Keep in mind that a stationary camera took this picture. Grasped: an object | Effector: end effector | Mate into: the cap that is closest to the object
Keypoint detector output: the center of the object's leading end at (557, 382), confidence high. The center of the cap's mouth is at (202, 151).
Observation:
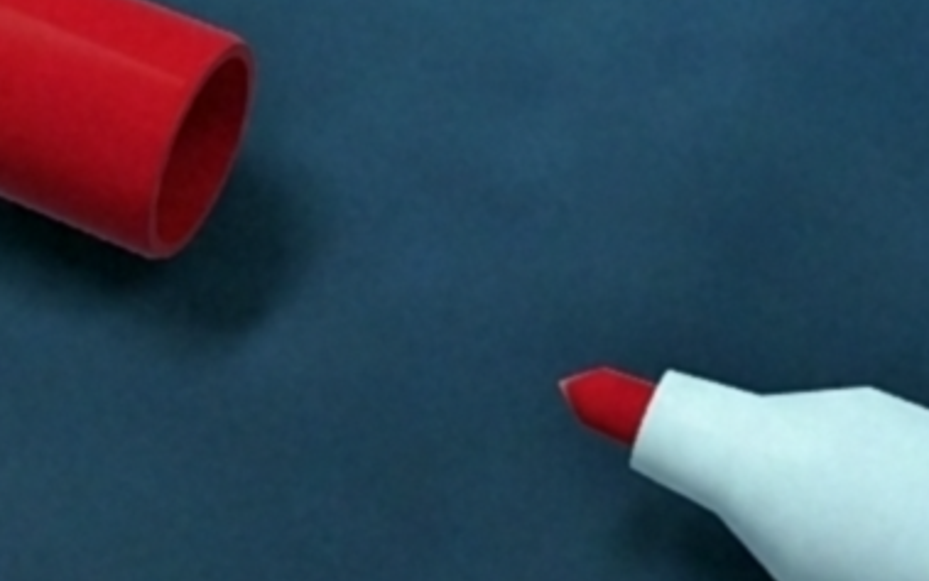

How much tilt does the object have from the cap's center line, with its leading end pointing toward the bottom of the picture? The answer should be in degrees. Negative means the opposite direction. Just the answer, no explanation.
+1
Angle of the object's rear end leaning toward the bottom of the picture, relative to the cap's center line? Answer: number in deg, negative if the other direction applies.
-1
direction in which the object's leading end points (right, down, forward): [-0.88, -0.35, 0.31]
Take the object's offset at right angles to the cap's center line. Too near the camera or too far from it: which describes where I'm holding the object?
Too near the camera.
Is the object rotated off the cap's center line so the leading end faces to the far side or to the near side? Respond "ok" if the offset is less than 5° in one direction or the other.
ok
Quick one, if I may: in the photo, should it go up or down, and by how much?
Up, 5.5 mm
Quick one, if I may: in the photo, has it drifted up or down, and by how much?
Down, 5.5 mm
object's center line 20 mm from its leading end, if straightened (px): (850, 503)
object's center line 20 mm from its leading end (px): (851, 499)
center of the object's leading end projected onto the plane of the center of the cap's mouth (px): (151, 214)
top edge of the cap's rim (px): (241, 57)
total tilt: 2°
